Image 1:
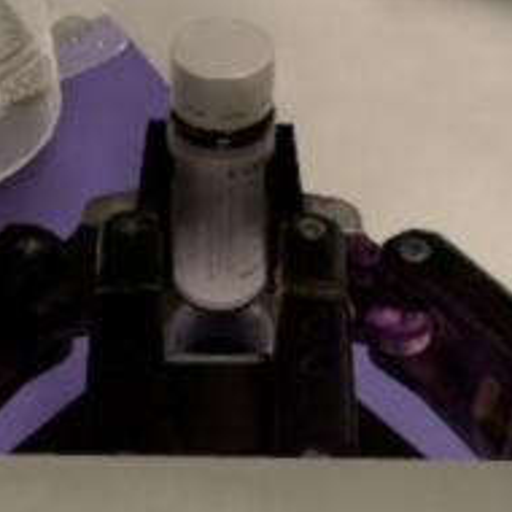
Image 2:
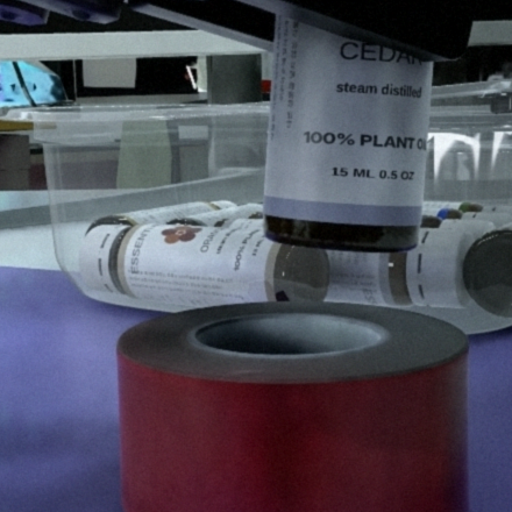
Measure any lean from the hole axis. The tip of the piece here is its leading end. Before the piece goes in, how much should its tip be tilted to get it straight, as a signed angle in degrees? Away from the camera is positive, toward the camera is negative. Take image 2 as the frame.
+2°

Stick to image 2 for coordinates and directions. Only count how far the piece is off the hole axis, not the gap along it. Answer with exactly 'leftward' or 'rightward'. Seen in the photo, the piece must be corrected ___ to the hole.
leftward

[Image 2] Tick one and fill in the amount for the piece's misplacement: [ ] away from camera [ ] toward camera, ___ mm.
Away from camera, 5.1 mm

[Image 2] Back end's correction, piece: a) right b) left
b
